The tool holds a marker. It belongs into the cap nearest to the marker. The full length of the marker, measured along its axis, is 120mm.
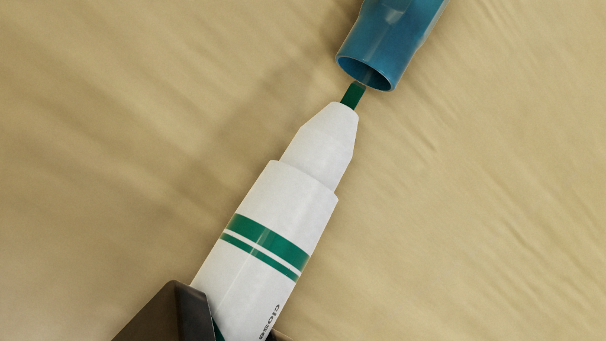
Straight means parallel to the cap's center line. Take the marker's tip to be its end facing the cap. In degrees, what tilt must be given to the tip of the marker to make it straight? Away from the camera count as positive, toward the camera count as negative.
-4°

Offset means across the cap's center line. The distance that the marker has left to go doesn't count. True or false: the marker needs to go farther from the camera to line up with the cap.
True
